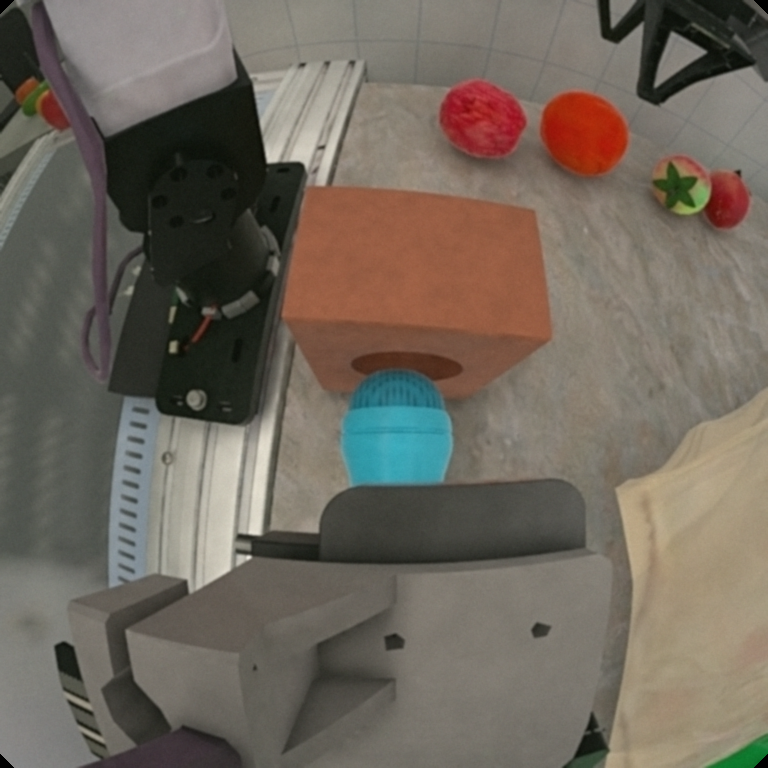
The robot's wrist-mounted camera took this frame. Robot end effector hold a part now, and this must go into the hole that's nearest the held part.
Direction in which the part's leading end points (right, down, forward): [0.00, -0.98, 0.22]
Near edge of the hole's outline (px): x=408, y=351

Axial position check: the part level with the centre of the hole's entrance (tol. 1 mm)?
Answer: Yes
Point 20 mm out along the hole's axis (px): x=404, y=415
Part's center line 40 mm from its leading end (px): x=396, y=463

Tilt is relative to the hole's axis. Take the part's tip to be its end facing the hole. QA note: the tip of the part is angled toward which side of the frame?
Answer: Left

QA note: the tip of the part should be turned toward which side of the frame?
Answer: Right

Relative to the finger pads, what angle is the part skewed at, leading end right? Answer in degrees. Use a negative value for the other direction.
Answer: 0
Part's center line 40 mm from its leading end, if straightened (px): x=391, y=463
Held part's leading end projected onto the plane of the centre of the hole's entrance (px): x=396, y=370
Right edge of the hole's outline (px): x=462, y=371
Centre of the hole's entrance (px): x=406, y=368
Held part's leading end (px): x=396, y=371
